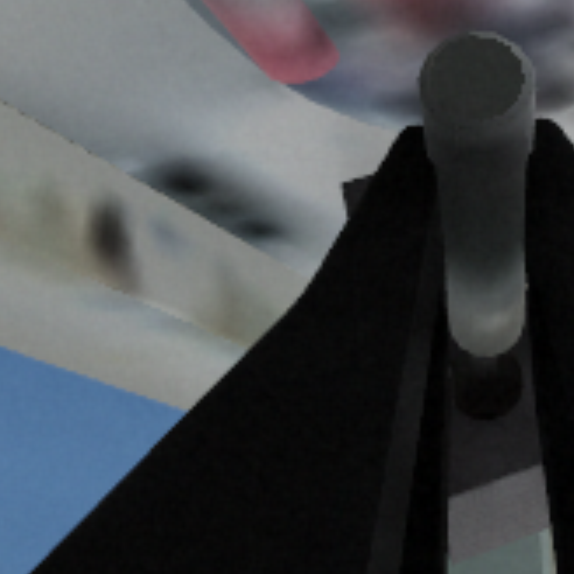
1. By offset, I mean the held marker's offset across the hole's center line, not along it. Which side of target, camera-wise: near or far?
Far.
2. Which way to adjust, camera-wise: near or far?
Near.
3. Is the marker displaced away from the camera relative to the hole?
Yes
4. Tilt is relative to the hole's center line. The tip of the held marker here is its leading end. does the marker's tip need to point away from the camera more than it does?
no
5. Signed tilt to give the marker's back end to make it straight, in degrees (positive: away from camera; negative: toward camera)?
+4°
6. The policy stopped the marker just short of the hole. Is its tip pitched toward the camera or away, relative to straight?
Its tip is pitched away from the camera.
